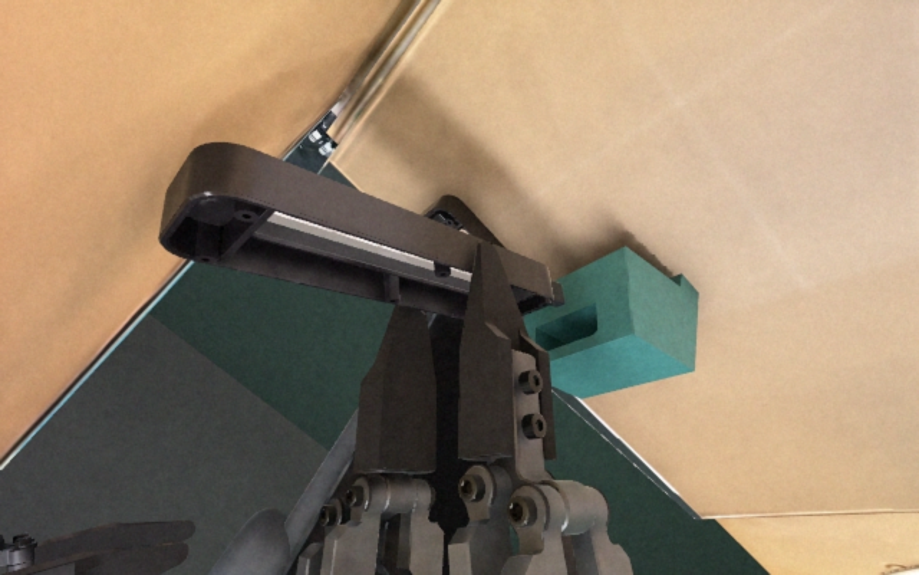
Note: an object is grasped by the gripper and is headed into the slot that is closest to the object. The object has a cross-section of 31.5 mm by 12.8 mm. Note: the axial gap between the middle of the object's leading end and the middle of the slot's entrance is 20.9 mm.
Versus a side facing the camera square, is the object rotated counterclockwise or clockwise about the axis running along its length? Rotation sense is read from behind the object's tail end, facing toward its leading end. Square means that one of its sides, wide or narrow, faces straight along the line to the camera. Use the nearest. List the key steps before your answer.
Across its leading end, its midline runs from (535, 293) to (539, 314)
Square to the camera, that would run from (540, 293) to (534, 314)
So it's rolled about 32° counterclockwise
Answer: counterclockwise

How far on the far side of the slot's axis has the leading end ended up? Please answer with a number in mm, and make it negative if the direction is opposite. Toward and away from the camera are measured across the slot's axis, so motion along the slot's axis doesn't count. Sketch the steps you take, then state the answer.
Leading end at (537, 304), slot at (564, 330)
Gap along the axis ≈ 20.9 mm
Pushed straight in, it lands at (573, 324)
Its miss has a component of 5.7 px closer to the camera
Scale that way ≈ 1.72 px/mm
Offset = 5.7 / 1.72 = 3.3 mm
Answer: -3.3

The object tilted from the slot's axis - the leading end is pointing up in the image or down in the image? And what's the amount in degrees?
up, 8 deg

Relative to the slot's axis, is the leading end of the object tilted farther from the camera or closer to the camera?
farther

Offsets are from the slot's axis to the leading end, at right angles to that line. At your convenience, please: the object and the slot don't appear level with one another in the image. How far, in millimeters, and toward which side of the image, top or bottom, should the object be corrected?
Toward the bottom, 3.8 mm

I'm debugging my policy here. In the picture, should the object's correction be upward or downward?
Downward

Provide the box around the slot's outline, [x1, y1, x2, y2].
[534, 302, 597, 355]

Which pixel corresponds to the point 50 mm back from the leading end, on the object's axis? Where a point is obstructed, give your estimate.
(440, 275)

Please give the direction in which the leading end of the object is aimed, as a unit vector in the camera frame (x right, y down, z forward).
[0.71, 0.20, 0.68]

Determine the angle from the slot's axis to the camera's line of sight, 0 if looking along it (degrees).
48 deg

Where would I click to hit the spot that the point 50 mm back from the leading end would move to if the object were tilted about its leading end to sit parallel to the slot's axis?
(431, 244)

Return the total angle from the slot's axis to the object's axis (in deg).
17 deg
